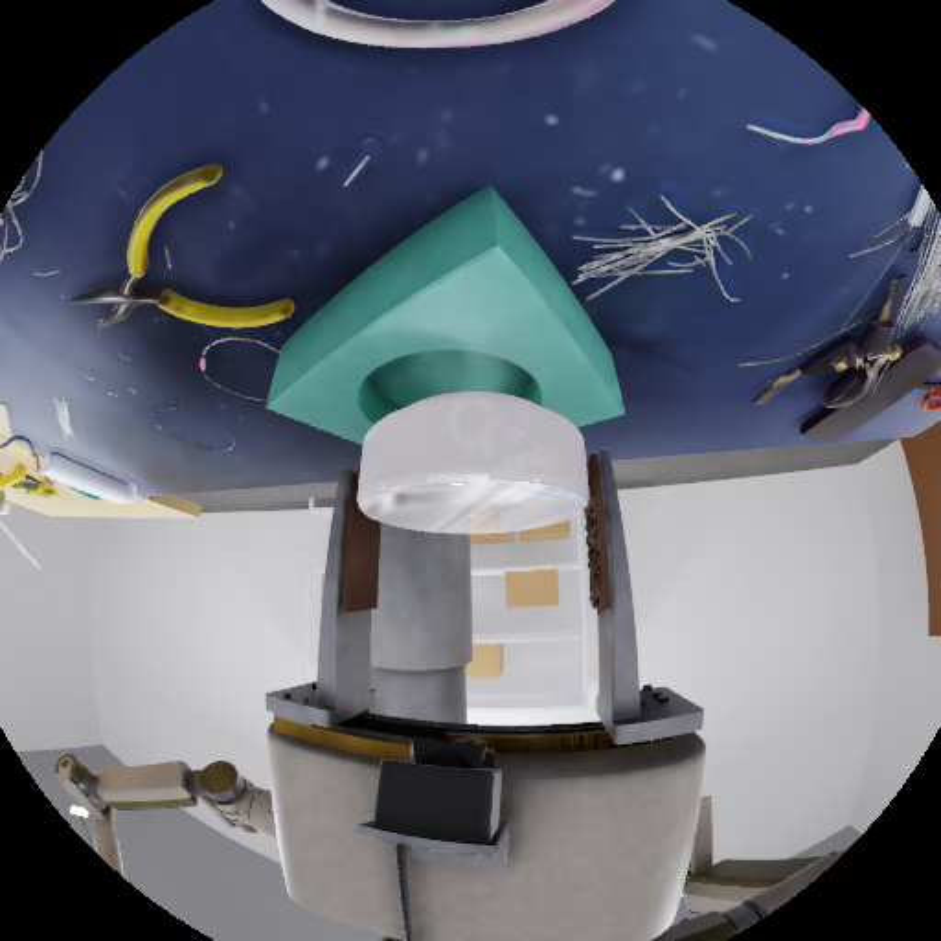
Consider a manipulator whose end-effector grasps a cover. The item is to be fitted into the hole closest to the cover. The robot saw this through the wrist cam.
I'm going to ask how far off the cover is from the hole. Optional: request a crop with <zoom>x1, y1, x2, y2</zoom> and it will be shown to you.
<zoom>250, 180, 730, 660</zoom>
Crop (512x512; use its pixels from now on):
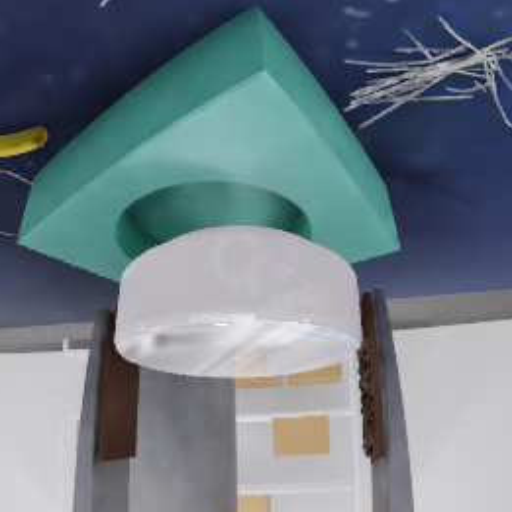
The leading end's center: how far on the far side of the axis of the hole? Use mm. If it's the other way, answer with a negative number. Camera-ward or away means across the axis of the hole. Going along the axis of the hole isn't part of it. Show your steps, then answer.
Leading end at (239, 272), hole at (213, 241)
Gap along the axis ≈ 22.1 mm
Pushed straight in, it lands at (237, 218)
Its miss has a component of 22.6 px toward the camera
Scale that way ≈ 1.32 px/mm
Offset = 22.6 / 1.32 = 17.1 mm
Final answer: -17.1
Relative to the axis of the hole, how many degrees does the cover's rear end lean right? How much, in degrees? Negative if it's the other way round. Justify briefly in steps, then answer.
Leading end at (239, 272)
30 mm back along its center line: (239, 358)
If it were straight, that would be at (241, 358)
The difference has a component of 1.7 px left
At about 3.13 px/mm, that's 1.7 / 3.13 = 0.5 mm
Its rear end leans asin(0.5 / 30) = 1° that way, so its leading end points right
Final answer: -1
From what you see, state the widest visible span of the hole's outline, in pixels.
197 px
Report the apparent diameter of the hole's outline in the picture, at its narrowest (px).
100 px
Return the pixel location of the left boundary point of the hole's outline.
(117, 244)
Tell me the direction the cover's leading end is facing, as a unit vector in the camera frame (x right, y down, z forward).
[0.00, -0.94, 0.34]
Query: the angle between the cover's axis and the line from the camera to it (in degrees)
65°
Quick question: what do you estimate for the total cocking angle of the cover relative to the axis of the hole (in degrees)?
1°
